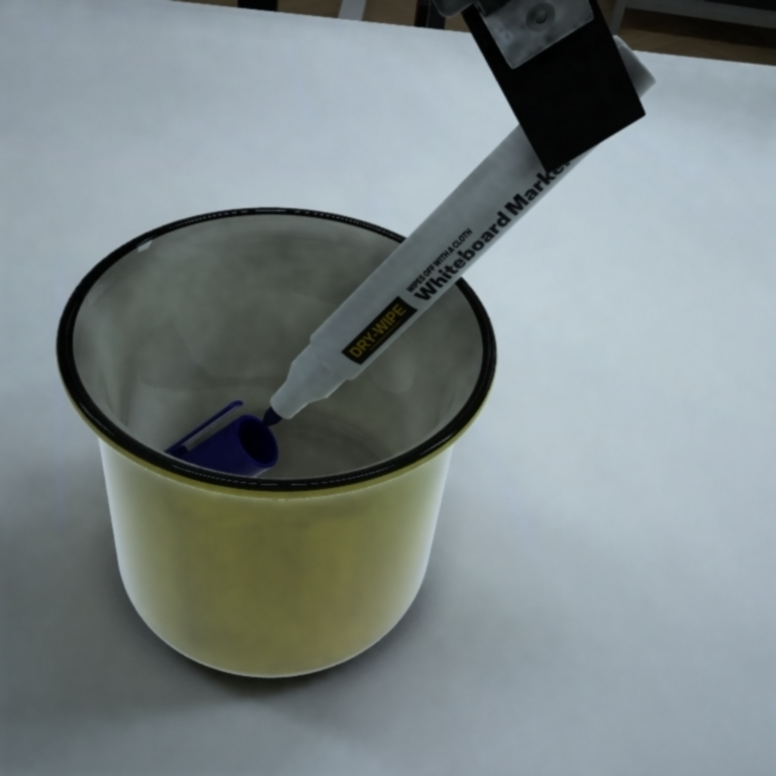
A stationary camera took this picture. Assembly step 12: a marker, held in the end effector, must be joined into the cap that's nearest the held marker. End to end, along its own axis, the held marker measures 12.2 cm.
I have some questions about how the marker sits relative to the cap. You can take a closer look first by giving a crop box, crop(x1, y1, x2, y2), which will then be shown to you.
crop(200, 370, 350, 520)
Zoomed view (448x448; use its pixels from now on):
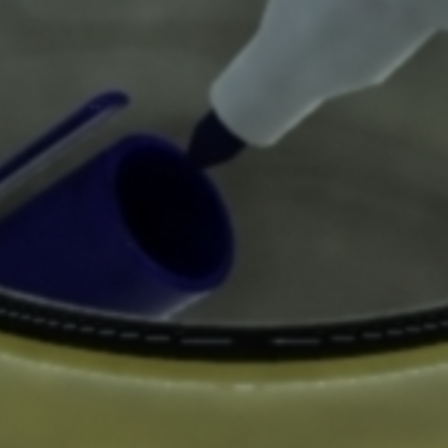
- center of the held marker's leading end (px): (191, 164)
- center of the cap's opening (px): (172, 211)
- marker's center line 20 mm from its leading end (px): (335, 22)
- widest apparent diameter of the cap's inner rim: 149 px
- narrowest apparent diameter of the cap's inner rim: 90 px
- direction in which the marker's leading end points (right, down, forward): [-0.67, 0.61, 0.42]
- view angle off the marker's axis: 57.0°
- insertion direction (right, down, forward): [-0.76, 0.46, 0.45]
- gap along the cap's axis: 4.6 mm
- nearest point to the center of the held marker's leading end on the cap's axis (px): (208, 188)
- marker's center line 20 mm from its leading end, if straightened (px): (358, 59)
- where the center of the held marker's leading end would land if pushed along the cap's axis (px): (154, 187)
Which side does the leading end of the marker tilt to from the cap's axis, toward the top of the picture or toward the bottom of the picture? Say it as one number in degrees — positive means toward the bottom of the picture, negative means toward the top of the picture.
10.4
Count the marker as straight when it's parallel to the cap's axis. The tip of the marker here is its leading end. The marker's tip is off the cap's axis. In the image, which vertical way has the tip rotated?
Down
